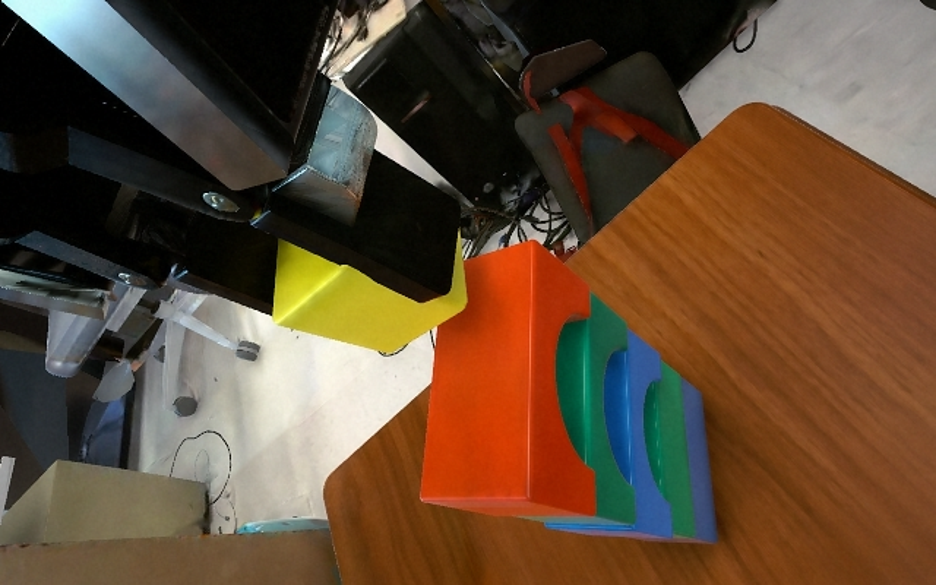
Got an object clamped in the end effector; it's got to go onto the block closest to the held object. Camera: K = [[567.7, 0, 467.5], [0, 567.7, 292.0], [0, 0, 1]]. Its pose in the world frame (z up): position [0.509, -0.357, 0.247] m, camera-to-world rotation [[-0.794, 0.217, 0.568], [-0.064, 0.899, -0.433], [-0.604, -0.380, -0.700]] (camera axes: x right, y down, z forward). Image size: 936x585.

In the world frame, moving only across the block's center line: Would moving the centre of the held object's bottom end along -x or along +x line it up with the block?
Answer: -x

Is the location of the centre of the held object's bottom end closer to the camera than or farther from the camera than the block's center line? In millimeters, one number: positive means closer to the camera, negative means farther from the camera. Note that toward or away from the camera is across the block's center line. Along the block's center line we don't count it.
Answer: -15

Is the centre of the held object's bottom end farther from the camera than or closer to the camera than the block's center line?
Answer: Farther

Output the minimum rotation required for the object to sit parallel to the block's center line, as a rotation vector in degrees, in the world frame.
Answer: [5, -9, 0]

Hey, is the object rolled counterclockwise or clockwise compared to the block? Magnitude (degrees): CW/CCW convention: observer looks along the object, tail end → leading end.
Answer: Counterclockwise, 9°

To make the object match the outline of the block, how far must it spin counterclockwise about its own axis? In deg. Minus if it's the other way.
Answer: -9

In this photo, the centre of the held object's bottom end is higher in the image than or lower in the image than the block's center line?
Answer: Higher

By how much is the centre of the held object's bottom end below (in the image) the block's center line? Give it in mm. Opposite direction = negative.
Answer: -11

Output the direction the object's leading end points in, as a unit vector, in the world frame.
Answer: [-0.16, -0.08, -0.98]

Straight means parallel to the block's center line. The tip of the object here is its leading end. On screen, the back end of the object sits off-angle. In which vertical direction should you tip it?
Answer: Up

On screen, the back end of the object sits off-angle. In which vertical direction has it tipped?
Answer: Down

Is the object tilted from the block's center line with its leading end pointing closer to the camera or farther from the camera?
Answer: Closer
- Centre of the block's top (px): (478, 364)
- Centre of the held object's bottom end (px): (422, 278)
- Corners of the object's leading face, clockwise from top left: (385, 254), (458, 198), (470, 309), (388, 357)
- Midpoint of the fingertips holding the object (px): (394, 278)
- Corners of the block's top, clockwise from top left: (440, 265), (534, 235), (530, 501), (417, 502)
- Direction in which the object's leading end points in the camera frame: [0.73, 0.27, 0.63]
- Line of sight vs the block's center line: 41°
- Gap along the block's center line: 14 mm
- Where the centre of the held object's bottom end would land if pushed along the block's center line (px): (460, 301)
